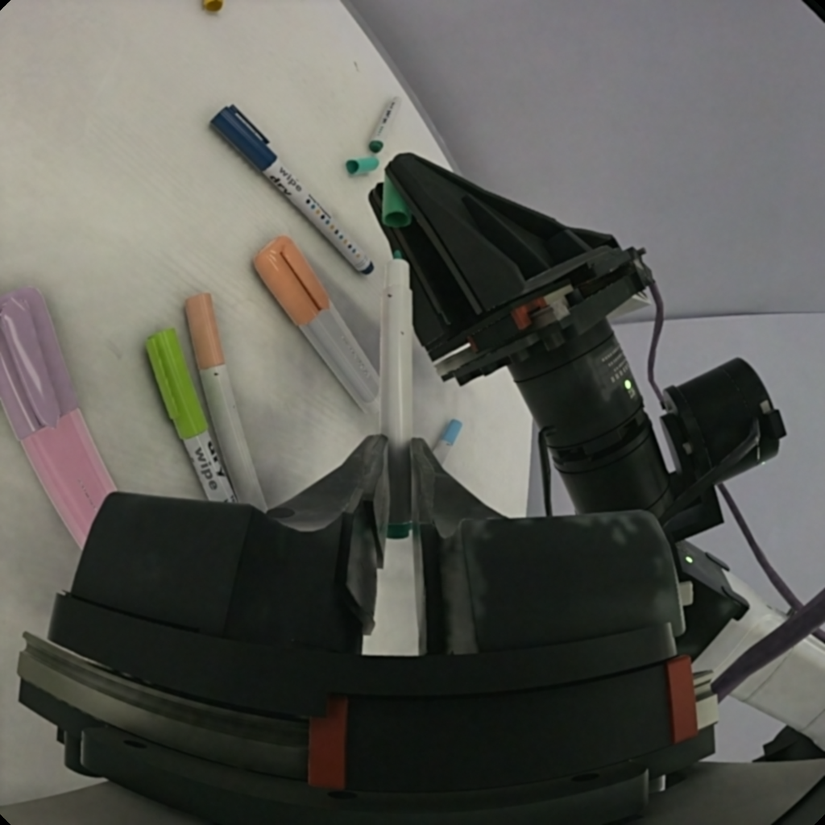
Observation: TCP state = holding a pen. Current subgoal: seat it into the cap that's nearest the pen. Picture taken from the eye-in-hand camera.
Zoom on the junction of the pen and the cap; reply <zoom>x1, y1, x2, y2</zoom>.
<zoom>310, 180, 470, 340</zoom>
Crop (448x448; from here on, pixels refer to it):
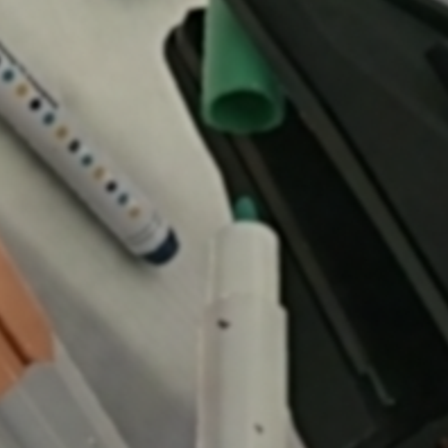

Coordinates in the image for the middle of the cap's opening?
(243, 111)

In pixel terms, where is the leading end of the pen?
(244, 198)

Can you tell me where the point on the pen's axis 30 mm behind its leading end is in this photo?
(242, 388)

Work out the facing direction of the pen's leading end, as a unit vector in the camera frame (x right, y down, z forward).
[0.00, -0.99, 0.11]

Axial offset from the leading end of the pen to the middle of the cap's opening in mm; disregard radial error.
14.3 mm

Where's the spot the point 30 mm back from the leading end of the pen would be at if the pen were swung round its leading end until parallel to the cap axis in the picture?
(243, 380)

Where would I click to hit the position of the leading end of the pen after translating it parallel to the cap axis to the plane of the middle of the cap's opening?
(245, 124)

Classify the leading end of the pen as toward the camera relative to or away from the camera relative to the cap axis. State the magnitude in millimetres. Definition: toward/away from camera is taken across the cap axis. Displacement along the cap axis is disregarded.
Away, 3.3 mm

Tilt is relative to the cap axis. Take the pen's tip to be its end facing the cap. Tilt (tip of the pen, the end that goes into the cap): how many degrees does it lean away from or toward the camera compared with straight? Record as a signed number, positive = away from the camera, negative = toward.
-5°

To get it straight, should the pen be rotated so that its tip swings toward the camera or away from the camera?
Away from the camera

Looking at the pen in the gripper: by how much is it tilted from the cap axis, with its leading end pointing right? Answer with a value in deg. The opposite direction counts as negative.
0
